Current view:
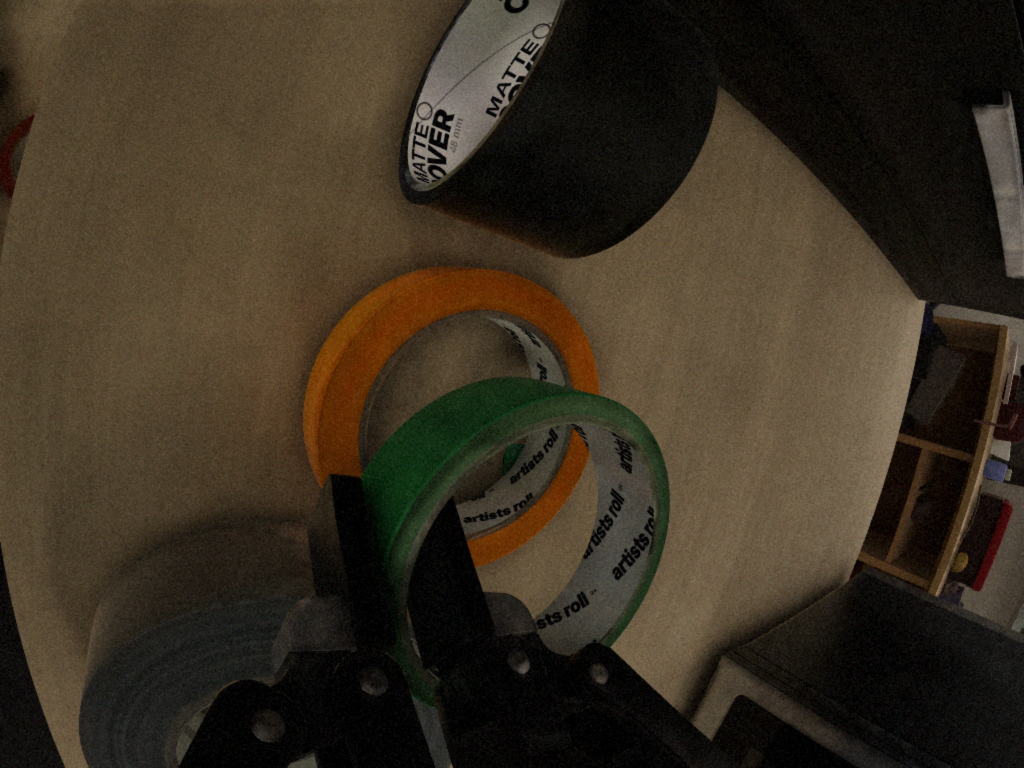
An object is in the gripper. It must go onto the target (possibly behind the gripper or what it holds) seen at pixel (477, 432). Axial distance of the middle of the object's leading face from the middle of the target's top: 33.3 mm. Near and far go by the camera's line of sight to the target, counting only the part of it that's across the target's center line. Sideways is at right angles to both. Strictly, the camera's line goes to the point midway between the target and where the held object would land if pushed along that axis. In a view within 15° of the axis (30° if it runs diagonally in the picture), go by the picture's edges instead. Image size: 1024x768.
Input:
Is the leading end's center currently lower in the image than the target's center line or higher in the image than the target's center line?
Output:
lower
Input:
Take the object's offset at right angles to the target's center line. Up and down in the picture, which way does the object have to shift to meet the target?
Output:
Up
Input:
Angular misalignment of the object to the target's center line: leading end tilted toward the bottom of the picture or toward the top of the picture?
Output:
down
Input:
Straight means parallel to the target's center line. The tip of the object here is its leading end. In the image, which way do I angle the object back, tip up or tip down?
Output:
Tip up
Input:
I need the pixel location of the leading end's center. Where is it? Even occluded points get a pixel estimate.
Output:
(495, 535)
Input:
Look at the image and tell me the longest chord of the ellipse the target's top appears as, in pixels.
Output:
315 px
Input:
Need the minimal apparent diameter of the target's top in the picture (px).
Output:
269 px
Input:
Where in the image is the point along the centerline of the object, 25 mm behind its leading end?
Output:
(549, 574)
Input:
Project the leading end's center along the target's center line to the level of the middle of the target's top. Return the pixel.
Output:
(445, 490)
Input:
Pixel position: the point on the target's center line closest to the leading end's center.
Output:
(533, 466)
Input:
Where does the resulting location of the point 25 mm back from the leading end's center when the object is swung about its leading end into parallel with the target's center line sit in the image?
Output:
(546, 579)
